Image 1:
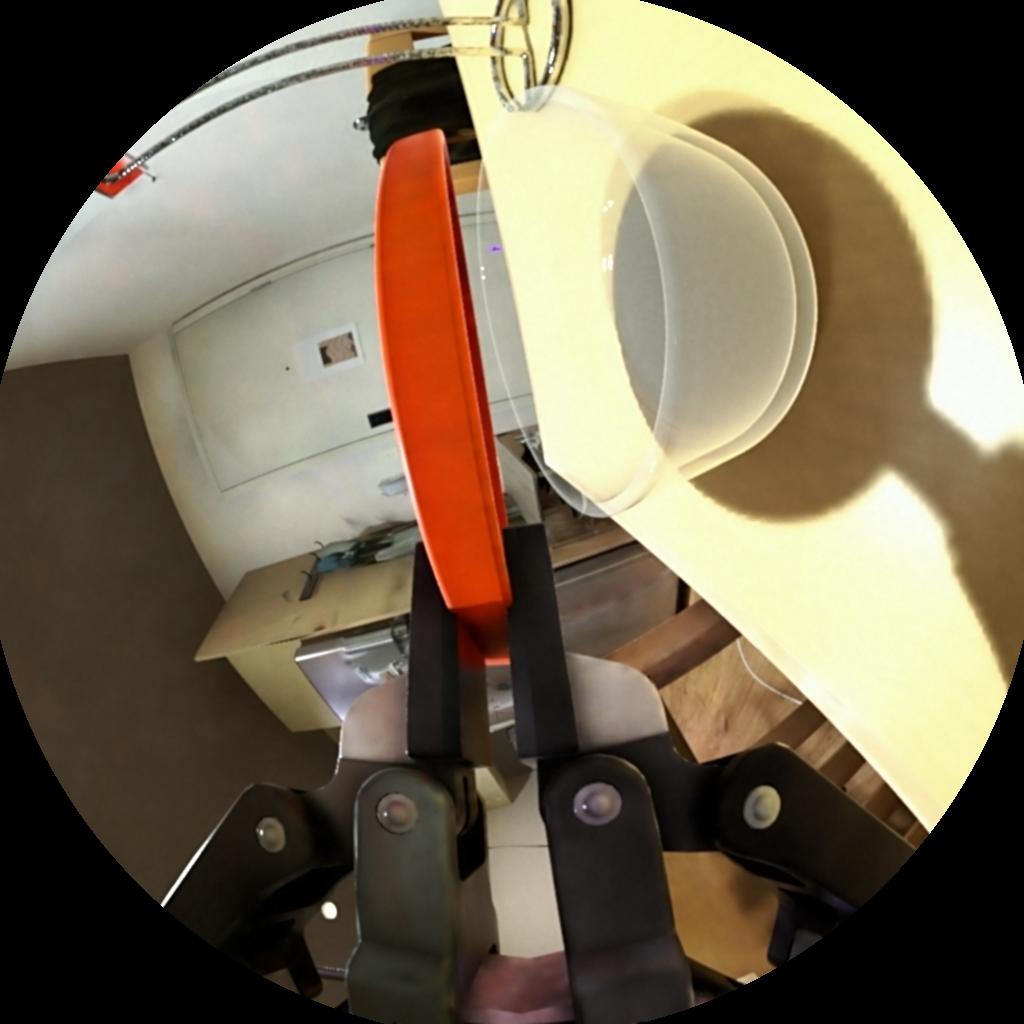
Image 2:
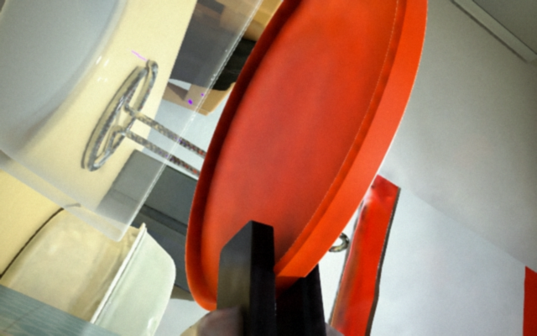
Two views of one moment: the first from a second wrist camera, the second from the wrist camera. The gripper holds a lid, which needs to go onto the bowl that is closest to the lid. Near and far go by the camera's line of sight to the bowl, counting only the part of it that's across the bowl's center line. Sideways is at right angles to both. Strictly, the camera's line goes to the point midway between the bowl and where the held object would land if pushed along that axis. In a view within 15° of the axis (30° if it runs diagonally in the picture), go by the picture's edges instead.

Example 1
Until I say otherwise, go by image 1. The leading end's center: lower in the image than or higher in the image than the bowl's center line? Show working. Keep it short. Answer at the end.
Leading end at (485, 395), bowl at (531, 306)
Gap along the axis ≈ 23.4 mm
Pushed straight on, it lands at (553, 380)
Its miss has a component of 76.8 px down in the image
Scale that way ≈ 2.88 px/mm
Offset = 76.8 / 2.88 = 26.7 mm
Final answer: Lower

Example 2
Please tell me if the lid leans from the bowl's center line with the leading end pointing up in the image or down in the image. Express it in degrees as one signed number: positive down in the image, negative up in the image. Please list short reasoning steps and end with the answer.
Leading end at (485, 395)
10 mm back along its center line: (454, 400)
If it were straight, that would be at (455, 402)
The difference has a component of 1.7 px up in the image
At about 3.09 px/mm, that's 1.7 / 3.09 = 0.6 mm
Its back end leans asin(0.6 / 10) = 3° that way, so its leading end points down in the image
Final answer: 3

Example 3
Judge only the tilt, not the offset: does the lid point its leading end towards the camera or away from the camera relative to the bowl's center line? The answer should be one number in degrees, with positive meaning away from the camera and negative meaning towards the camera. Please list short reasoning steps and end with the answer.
If it were straight, the lid would be seen about 81° from end-on
It's seen about 91° from end-on
Its back end leans 91 - 81 = 10° away from the camera, so its leading end points towards the camera
Final answer: -10
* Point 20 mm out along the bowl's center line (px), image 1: (474, 316)
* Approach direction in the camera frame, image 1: [0.95, -0.28, 0.14]
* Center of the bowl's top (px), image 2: (203, 100)
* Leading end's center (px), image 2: (259, 115)
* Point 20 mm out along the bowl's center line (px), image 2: (238, 122)
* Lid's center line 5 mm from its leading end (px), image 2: (269, 120)
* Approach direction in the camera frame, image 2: [-0.84, -0.49, -0.23]
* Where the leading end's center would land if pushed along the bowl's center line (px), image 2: (211, 86)

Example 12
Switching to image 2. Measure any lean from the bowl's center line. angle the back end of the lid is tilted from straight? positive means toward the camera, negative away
-8°

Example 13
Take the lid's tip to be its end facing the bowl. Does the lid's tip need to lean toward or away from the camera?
It needs to lean away from the camera.

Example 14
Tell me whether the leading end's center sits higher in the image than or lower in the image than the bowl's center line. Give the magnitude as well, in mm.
Higher, 7.4 mm
